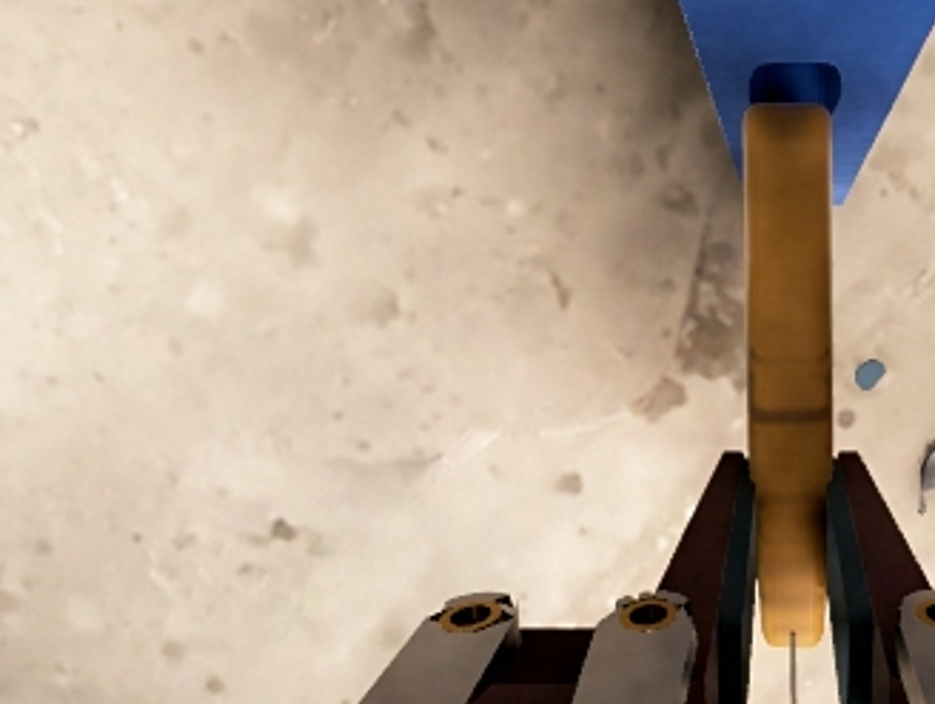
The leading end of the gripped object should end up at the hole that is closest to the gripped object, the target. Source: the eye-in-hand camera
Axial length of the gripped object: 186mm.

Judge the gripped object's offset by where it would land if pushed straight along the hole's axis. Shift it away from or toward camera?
Away
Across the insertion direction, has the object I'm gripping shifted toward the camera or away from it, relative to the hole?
It has shifted toward the camera.
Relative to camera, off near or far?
Near
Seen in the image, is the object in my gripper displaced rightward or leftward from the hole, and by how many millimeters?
Leftward, 2 mm
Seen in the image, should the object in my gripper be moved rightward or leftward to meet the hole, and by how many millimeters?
Rightward, 2 mm
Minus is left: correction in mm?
2 mm
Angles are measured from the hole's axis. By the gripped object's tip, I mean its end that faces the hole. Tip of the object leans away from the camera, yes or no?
Yes
